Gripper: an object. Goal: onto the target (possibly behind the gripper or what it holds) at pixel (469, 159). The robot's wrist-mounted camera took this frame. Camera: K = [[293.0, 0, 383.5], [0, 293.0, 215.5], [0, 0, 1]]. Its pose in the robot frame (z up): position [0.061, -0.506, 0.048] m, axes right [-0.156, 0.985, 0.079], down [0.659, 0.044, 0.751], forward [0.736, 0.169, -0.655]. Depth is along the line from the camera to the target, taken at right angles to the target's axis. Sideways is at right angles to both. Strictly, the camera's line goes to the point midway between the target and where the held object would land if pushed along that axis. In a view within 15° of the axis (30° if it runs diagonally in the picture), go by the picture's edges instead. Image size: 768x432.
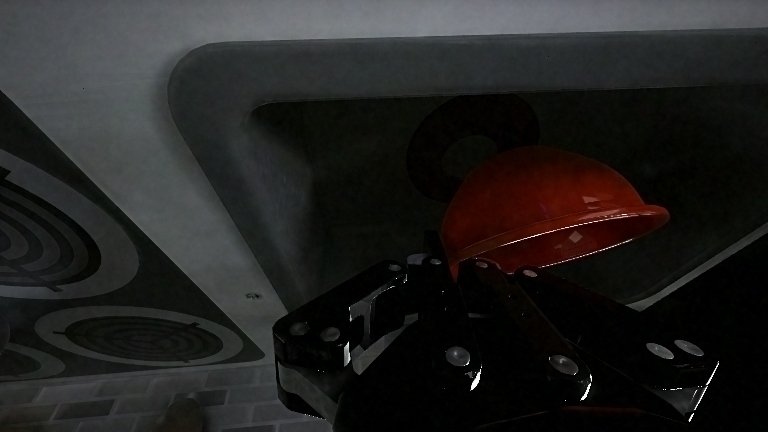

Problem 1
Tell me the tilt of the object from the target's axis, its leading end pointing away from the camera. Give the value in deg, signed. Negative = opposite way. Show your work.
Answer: If it were straight, the object would be seen about 48° from end-on
It's seen about 66° from end-on
Its back end leans 66 - 48 = 18° away from the camera, so its leading end points toward the camera
Answer: -18
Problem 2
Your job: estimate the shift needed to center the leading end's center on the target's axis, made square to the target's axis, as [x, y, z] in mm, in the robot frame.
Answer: [8.5, -14.8, 0.0]
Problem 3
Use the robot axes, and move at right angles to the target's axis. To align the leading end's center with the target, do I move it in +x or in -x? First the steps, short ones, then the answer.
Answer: Move right ≈ -16.7 mm, along [-0.67, 0.74, 0.00]
Move away from the camera ≈ -3.6 mm, along [0.74, 0.67, 0.00]
x: -16.7 × -0.67 + -3.6 × 0.74 = 8.5 mm
Answer: +x
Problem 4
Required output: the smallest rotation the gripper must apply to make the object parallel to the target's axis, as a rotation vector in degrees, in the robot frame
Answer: [8, -17, 0]
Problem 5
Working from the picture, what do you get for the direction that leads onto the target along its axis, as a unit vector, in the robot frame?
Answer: [0.00, 0.00, -1.00]
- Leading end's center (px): [506, 171]
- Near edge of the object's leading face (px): [497, 152]
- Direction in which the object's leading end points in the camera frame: [-0.16, -0.91, 0.38]
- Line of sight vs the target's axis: 43 degrees
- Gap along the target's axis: 20.2 mm
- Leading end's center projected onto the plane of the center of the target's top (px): [495, 150]
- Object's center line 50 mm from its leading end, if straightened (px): [542, 237]
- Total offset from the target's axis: 17.1 mm
